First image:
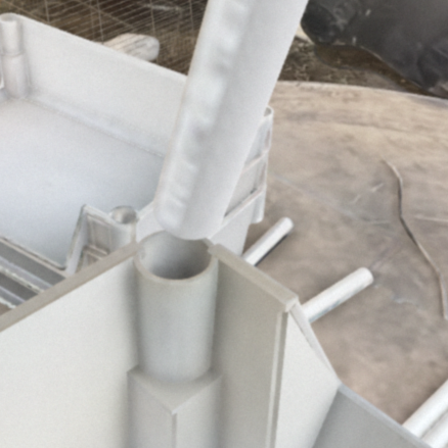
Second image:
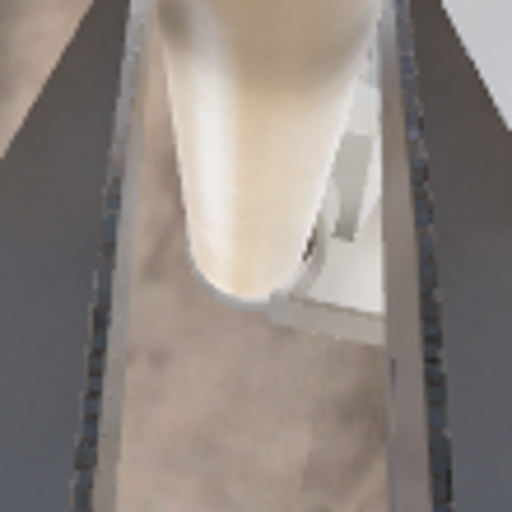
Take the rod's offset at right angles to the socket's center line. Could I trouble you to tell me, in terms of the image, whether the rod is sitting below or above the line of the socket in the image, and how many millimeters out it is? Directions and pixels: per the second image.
Above, 3.0 mm
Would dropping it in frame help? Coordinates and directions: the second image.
Yes
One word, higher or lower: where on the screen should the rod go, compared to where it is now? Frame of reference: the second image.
lower
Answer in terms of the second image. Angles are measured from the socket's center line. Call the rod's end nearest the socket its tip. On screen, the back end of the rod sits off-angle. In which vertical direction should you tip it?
Down
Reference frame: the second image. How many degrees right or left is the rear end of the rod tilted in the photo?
6° right.
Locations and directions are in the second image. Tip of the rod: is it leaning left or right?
Left.
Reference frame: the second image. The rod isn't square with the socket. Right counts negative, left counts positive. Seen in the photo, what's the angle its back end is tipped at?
-6°
